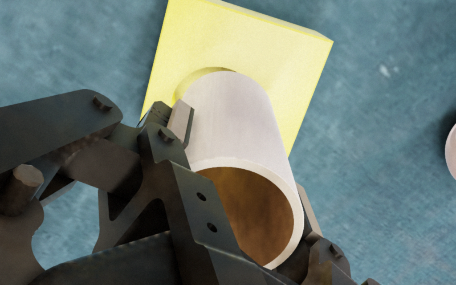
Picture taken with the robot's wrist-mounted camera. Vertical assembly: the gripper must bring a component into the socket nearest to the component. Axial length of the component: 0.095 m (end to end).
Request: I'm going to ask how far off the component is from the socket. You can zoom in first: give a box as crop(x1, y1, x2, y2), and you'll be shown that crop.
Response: crop(80, 0, 350, 270)
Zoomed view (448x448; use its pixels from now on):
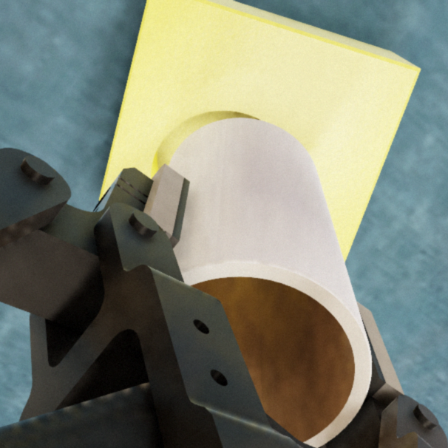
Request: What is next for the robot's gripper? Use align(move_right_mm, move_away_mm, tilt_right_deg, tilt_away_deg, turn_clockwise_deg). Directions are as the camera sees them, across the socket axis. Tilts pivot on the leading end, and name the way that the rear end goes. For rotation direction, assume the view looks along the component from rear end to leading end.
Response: align(-5.6, 6.6, 2, -2, 0)
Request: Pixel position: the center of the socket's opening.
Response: [225, 181]
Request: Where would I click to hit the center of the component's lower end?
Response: [242, 189]
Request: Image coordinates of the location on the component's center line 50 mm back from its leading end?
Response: [242, 262]
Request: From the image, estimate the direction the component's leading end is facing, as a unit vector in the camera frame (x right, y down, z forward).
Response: [0.00, -0.41, 0.91]
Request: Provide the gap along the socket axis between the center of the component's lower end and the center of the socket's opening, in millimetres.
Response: 29.9 mm
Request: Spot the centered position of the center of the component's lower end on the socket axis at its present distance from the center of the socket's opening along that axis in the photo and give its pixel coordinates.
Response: [225, 210]
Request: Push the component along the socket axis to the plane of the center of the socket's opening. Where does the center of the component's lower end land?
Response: [240, 162]
